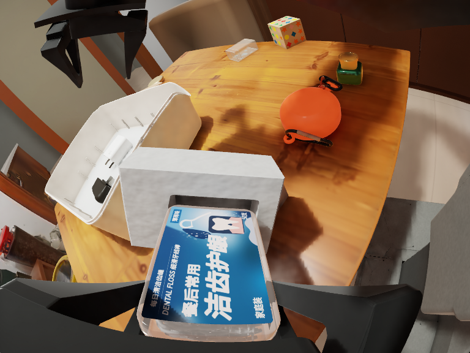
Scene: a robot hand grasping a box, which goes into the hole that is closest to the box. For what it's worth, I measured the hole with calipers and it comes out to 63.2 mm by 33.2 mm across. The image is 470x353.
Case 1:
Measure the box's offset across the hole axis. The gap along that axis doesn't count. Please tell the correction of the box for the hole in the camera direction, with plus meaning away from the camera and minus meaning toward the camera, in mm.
-4.0 mm
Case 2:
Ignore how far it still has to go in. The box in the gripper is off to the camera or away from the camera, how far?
Away from the camera, 4.0 mm.
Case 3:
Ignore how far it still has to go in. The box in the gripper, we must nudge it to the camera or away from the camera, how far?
To the camera, 4.0 mm.
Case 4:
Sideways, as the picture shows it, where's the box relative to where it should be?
Too far left
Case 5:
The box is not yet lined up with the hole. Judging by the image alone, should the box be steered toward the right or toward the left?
Toward the right
